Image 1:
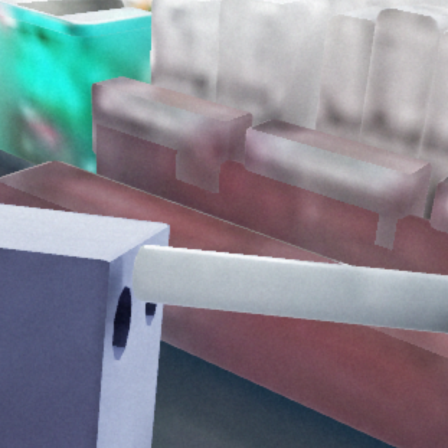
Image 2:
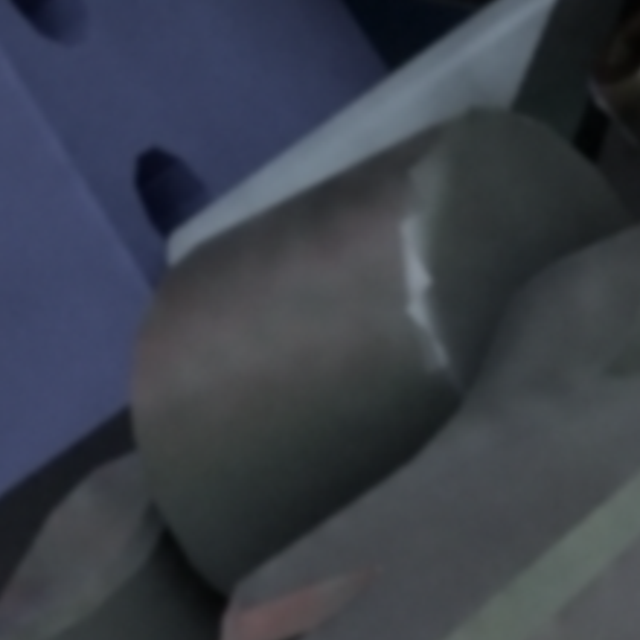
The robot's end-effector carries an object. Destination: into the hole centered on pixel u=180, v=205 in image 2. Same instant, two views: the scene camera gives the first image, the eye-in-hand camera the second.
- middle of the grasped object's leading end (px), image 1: (137, 272)
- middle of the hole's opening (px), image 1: (122, 323)
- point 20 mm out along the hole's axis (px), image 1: (287, 343)
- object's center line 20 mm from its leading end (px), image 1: (313, 291)
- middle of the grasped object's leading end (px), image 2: (196, 276)
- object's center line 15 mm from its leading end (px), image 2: (371, 152)
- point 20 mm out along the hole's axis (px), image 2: (400, 45)
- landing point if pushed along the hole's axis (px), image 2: (170, 294)
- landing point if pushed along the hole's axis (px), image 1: (117, 270)
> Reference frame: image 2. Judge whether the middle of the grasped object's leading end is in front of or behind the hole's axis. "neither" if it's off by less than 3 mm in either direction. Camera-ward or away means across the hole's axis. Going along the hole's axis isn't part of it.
in front
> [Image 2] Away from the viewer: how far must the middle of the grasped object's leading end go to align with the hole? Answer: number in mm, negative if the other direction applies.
7.3
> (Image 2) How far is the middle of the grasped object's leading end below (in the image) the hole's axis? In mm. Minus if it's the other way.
4.5
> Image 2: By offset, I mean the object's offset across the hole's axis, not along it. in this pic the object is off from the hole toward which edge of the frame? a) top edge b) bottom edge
b
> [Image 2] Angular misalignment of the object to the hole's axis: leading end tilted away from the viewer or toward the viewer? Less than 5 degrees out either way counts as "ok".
ok
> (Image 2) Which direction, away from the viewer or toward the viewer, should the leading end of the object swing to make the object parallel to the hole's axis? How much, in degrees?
1 degree toward
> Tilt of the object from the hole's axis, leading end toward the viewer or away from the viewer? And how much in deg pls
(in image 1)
0 degrees
